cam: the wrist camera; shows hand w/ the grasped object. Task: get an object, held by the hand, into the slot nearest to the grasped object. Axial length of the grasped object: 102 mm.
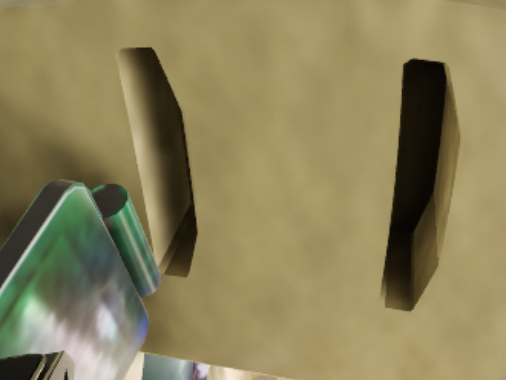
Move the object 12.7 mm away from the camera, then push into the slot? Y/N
No. That move goes the wrong way. Tilt the object's back end 18.4° towards the camera, pivoting on its leading end. Move the object 12.7 mm towards the camera. Then guide it straight in.

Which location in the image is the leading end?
[134, 227]

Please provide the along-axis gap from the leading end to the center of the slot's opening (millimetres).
3.8 mm

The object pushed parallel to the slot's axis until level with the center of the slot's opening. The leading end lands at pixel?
[141, 217]

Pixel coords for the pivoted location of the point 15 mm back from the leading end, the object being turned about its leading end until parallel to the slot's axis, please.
[106, 274]
